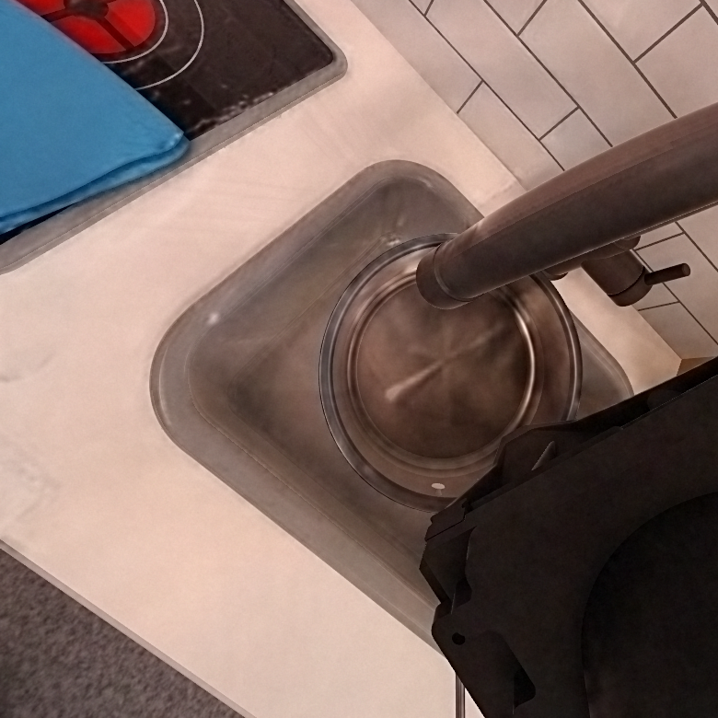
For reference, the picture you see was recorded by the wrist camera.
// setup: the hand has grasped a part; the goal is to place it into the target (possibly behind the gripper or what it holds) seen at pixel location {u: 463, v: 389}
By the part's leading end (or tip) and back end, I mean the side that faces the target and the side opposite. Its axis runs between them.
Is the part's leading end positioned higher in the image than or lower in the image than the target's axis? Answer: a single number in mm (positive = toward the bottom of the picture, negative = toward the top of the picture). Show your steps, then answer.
Leading end at [445, 363], target at [463, 389]
Gap along the axis ≈ 37.4 mm
Pushed straight in, it lands at [414, 367]
Its miss has a component of 26.0 px toward the top of the picture
Scale that way ≈ 2.0 px/mm
Offset = 26.0 / 2.0 = 13.0 mm
=> -13.0
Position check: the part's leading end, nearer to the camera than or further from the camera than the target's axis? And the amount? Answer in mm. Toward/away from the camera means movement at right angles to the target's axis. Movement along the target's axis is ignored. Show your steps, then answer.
Leading end at [445, 363], target at [463, 389]
Gap along the axis ≈ 37.4 mm
Pushed straight in, it lands at [414, 367]
Its miss has a component of 47.8 px nearer to the camera
Scale that way ≈ 1.74 px/mm
Offset = 47.8 / 1.74 = 27.5 mm
=> Nearer, 27.5 mm
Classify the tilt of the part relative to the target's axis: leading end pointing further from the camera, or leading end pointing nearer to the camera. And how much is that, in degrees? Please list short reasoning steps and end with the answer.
If it were straight, the part would be seen about 26° from end-on
It's seen about 11° from end-on
Its back end leans 26 - 11 = 15° nearer to the camera, so its leading end points further from the camera
=> Further, 15 degrees
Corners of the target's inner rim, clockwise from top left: [145, 375], [408, 154], [643, 398], [533, 692]
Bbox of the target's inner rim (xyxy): [145, 154, 643, 692]
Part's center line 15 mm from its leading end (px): [453, 361]
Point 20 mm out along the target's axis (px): [482, 389]
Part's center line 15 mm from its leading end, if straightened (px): [461, 360]
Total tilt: 15 degrees
